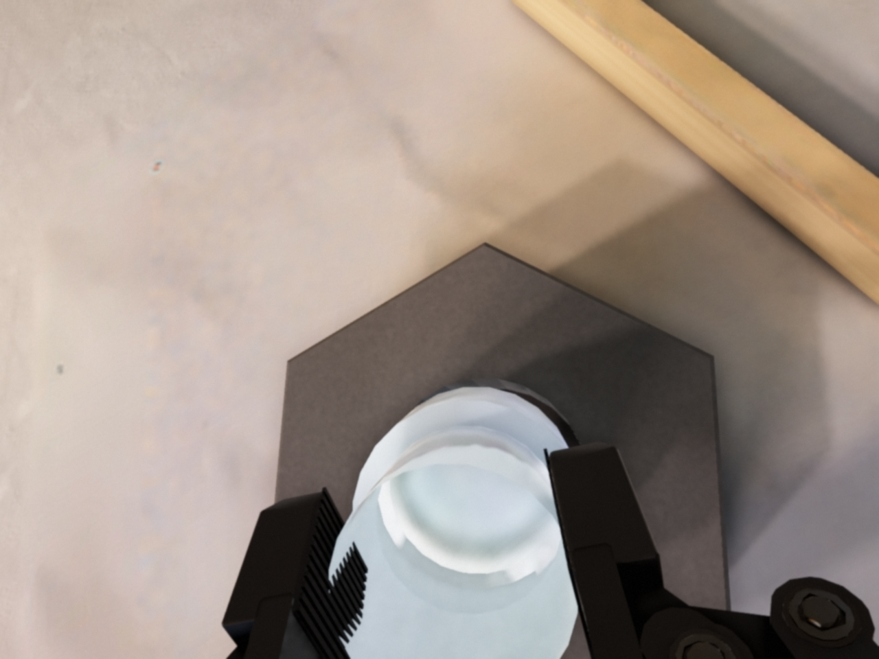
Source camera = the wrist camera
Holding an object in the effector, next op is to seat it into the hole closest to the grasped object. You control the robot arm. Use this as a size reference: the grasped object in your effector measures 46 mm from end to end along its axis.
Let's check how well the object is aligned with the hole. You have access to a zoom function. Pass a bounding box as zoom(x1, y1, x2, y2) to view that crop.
zoom(300, 249, 710, 659)
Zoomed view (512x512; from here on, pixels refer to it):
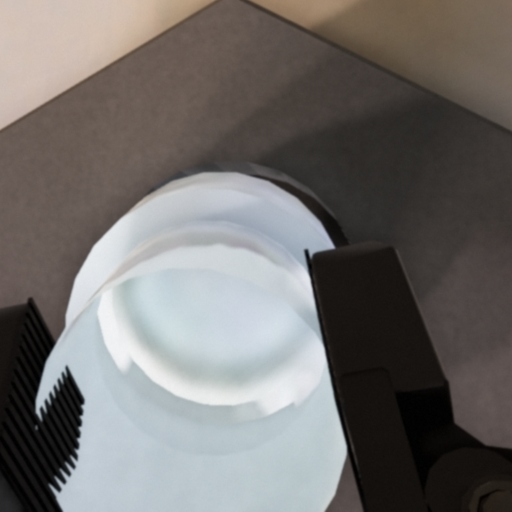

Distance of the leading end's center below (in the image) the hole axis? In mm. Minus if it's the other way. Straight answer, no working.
-0.2

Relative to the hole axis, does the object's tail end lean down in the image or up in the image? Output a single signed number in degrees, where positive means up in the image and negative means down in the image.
-16

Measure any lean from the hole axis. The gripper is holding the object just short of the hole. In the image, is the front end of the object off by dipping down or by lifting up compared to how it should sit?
up

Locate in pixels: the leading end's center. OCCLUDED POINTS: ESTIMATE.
(219, 294)

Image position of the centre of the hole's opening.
(224, 296)

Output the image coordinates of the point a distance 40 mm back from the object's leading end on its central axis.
(191, 408)

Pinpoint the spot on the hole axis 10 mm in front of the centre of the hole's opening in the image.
(212, 296)

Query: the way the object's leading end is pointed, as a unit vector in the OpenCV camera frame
[0.13, -0.04, 0.99]

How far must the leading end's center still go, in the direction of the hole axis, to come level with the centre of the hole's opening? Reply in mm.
Can't tell exactly when looking along the axis: probably 2 to 16 mm. A look from the side would settle it.

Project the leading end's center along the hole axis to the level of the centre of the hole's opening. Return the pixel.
(225, 294)
